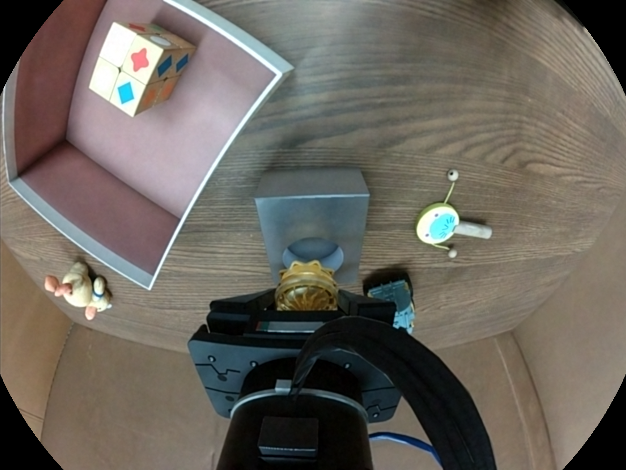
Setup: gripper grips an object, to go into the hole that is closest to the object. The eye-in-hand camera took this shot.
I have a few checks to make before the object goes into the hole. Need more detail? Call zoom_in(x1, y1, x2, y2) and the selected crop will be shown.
zoom_in(240, 210, 360, 330)
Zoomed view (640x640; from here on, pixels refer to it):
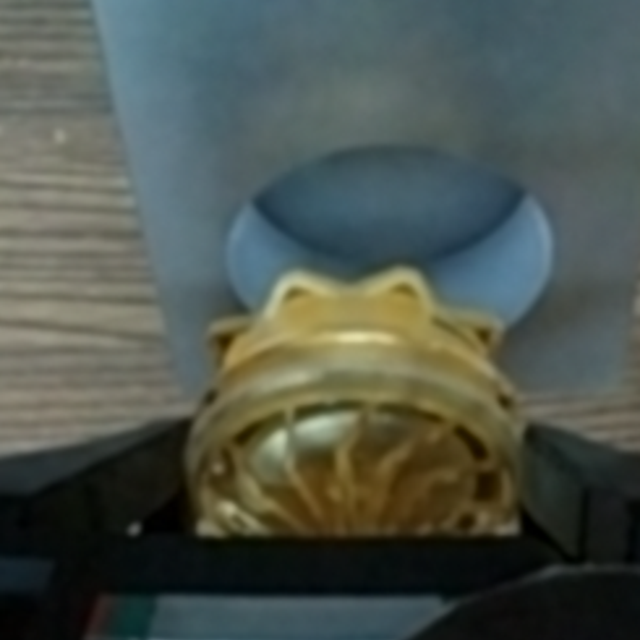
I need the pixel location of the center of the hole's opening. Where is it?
(390, 263)
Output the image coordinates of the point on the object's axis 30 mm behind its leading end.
(356, 530)
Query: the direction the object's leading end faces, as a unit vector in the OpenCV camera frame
[-0.01, -0.60, 0.80]
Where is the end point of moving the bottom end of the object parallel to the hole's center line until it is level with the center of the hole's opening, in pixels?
(357, 302)
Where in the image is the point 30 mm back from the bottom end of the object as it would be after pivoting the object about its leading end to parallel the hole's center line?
(357, 540)
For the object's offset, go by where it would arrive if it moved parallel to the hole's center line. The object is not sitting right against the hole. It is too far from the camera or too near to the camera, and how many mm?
Too far from the camera, by 10 mm.
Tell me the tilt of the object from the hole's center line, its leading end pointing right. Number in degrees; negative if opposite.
0
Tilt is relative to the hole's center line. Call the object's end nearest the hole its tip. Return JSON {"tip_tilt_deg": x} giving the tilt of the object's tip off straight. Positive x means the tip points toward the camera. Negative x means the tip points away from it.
{"tip_tilt_deg": -5}
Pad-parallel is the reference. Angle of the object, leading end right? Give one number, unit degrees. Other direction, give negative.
-1
